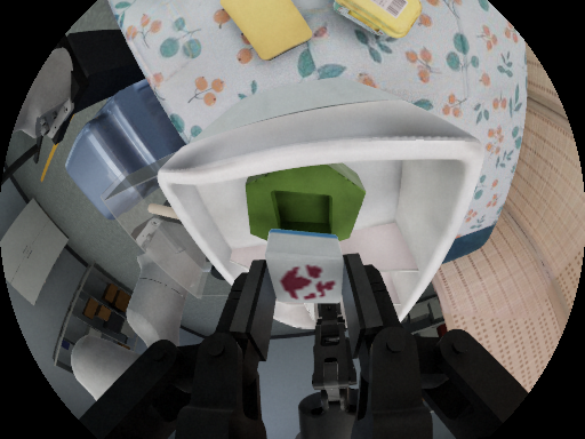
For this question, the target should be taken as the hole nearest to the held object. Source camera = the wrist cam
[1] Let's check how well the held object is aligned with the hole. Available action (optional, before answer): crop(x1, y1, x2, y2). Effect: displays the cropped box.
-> crop(230, 180, 400, 350)
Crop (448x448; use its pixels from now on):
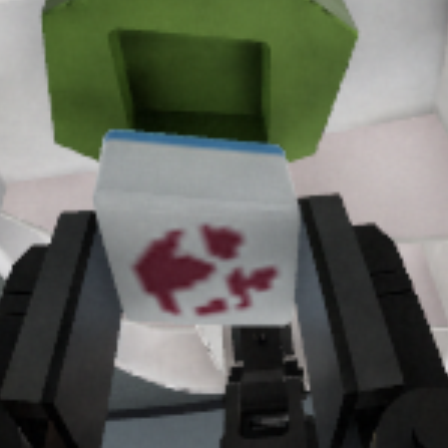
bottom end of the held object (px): (201, 197)
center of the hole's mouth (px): (195, 94)
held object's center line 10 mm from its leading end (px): (203, 235)
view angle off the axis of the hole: 42°
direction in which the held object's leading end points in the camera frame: [0.02, -0.52, 0.86]
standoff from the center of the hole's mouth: 25 mm
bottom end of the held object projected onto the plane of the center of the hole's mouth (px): (195, 105)
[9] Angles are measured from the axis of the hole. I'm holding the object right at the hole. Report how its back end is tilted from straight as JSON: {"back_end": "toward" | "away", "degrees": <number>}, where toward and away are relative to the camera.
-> {"back_end": "toward", "degrees": 12}
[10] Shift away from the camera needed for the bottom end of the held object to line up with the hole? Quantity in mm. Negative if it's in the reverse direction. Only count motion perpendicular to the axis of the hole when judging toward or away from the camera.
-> -3
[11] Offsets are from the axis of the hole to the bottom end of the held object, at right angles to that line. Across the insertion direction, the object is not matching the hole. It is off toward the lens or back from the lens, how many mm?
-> Back from the lens, 3 mm.
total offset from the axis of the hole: 3 mm
